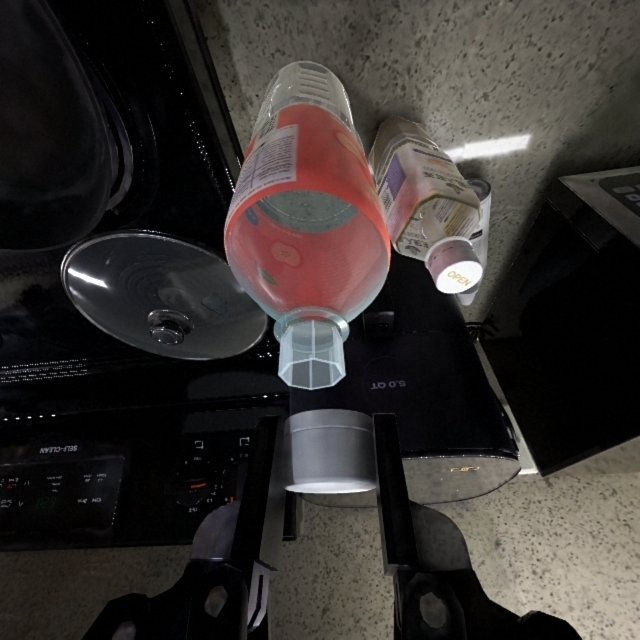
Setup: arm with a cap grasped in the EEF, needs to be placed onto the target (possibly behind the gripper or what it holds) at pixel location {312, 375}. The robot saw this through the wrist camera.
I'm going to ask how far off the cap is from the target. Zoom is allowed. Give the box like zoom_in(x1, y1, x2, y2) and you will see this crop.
zoom_in(210, 310, 440, 540)
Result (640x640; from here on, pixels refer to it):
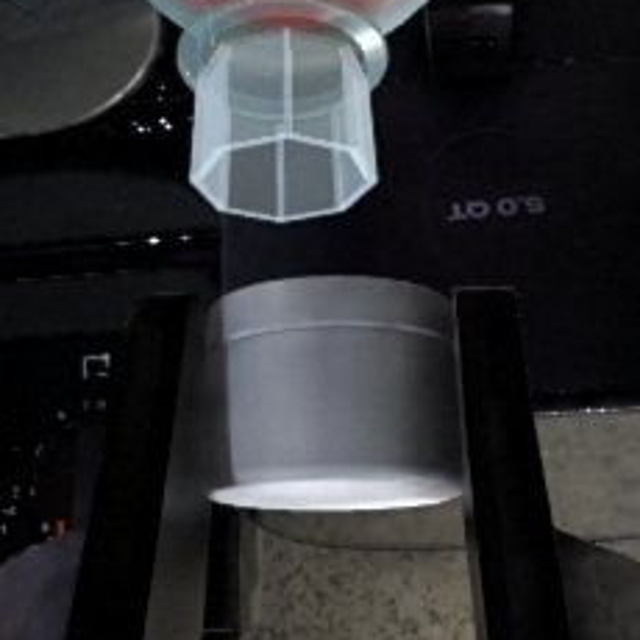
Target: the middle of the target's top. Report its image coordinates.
(284, 181)
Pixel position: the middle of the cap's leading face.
(331, 314)
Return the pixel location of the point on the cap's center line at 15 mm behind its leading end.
(335, 445)
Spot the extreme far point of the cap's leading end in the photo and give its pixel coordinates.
(329, 346)
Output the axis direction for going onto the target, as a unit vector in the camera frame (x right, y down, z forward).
[-0.03, -0.78, 0.62]
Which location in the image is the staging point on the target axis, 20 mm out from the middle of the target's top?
(285, 328)
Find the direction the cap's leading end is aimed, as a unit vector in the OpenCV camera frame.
[-0.01, -0.81, 0.59]
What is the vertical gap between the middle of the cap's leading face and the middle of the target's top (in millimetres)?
17.6
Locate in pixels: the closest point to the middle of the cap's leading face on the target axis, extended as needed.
(285, 308)
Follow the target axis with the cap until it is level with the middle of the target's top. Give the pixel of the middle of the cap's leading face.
(325, 188)
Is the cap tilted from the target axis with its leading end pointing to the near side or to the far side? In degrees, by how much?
2° to the near side
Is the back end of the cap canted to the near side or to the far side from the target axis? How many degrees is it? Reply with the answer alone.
2° to the far side
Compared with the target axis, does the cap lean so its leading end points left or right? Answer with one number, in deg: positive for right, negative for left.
1
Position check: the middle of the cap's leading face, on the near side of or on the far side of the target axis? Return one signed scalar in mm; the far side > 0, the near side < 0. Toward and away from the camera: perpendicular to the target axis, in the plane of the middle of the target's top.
2.5
